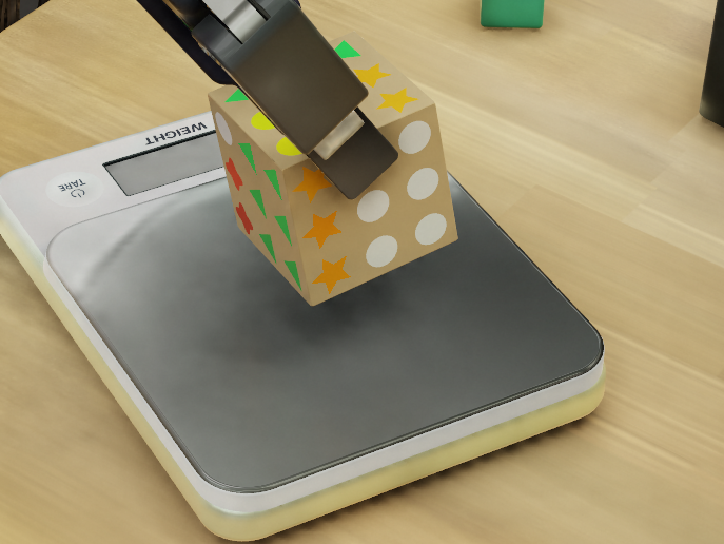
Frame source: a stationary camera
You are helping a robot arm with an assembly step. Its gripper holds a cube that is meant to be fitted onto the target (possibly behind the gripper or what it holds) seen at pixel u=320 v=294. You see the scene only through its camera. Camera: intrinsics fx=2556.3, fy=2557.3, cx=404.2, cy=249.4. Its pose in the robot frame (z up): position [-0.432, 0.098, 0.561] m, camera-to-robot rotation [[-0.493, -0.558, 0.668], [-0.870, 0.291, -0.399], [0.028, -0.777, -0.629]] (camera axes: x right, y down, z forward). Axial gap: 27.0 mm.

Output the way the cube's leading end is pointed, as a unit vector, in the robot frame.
[-0.11, -0.14, -0.98]
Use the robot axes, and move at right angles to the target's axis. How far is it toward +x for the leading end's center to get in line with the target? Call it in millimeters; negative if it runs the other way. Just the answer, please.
4.4
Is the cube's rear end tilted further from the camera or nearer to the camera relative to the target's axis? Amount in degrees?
Further, 2°
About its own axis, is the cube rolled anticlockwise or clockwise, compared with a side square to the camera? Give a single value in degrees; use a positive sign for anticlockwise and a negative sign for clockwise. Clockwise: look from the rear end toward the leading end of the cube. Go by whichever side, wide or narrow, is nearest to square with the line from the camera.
21
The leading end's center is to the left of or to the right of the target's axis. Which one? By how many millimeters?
Right, 8.7 mm
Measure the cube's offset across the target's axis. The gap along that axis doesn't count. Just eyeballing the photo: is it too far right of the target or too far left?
It's too far right.
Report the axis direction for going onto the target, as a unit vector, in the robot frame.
[0.00, 0.00, -1.00]
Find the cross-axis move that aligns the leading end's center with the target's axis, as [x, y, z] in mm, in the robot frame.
[4.4, 7.5, 0.0]
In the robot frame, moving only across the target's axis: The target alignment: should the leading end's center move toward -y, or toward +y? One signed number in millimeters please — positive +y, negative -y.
7.5
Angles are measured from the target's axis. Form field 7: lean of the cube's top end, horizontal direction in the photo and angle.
Left, 10°
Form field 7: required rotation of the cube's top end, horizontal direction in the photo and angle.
Right, 10°
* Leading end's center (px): (346, 233)
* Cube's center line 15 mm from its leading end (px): (339, 198)
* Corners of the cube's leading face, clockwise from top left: (237, 227), (379, 164), (458, 240), (311, 307)
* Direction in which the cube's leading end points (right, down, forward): [0.14, 0.79, 0.60]
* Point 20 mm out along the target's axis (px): (320, 249)
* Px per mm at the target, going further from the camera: 1.9
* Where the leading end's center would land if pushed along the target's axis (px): (345, 295)
